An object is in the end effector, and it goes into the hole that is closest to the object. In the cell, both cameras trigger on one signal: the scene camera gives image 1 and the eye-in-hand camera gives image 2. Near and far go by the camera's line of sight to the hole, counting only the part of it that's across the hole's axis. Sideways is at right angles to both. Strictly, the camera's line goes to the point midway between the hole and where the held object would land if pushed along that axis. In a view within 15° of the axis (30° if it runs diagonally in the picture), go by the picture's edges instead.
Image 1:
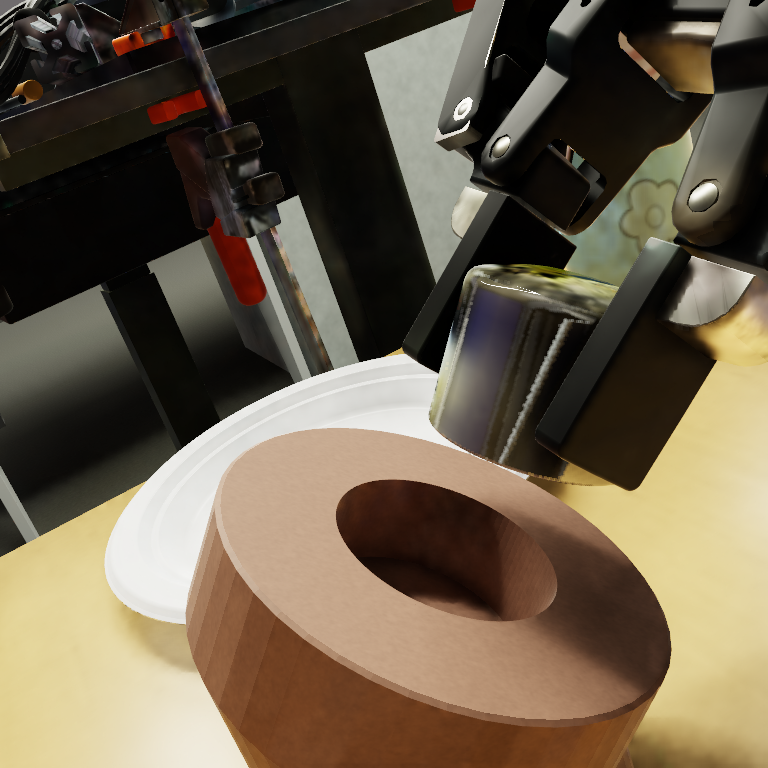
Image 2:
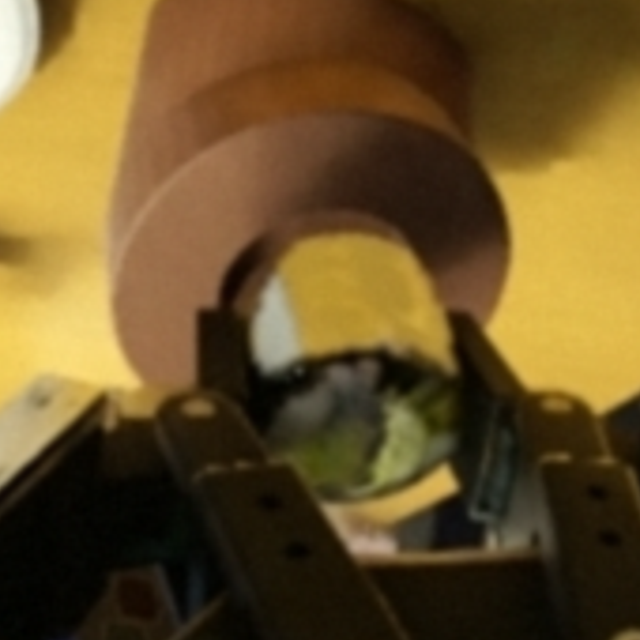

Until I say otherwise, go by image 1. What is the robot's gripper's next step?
Tilt the object's rear end 6.0° to the right and 5.4° nearer to the camera, pivoting on its leading end. Shift the object 6.7 mm to the left and 10.1 mm nearer to the camera. Then slide it straight in.
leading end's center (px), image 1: (526, 443)
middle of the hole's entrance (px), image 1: (447, 542)
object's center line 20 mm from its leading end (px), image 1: (556, 342)
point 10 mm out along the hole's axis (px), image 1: (464, 498)
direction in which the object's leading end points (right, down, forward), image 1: [-0.23, 0.94, 0.25]
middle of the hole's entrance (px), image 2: (319, 296)
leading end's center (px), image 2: (336, 317)
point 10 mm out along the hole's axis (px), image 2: (329, 327)
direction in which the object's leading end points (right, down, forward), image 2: [0.03, -0.61, 0.80]
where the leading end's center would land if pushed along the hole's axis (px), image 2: (312, 252)
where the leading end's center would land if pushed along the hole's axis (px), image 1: (489, 533)
